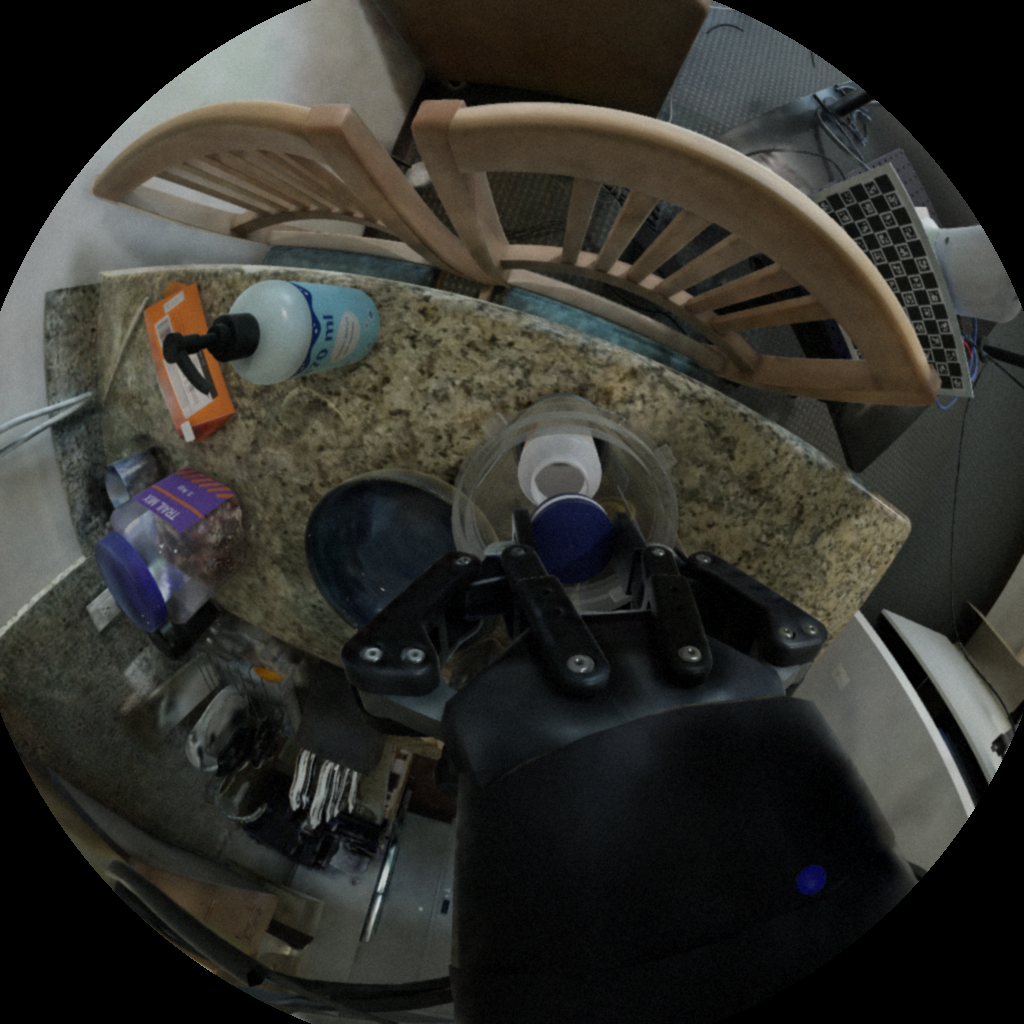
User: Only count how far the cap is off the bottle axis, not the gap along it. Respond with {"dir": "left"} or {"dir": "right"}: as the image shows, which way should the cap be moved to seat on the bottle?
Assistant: {"dir": "left"}

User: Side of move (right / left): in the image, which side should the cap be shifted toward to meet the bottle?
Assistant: Left

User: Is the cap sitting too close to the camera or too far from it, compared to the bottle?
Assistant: Too far

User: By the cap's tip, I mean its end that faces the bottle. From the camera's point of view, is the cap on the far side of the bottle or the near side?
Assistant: The far side

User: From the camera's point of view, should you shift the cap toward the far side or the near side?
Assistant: The near side

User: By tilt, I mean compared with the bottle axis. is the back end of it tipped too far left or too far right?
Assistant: right

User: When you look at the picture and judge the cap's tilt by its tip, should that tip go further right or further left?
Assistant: The tip should go further right.

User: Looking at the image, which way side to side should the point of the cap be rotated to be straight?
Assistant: Right

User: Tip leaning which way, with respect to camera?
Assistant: Away from the camera.

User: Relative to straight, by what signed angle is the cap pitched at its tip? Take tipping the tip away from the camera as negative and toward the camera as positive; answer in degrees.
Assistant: -10°
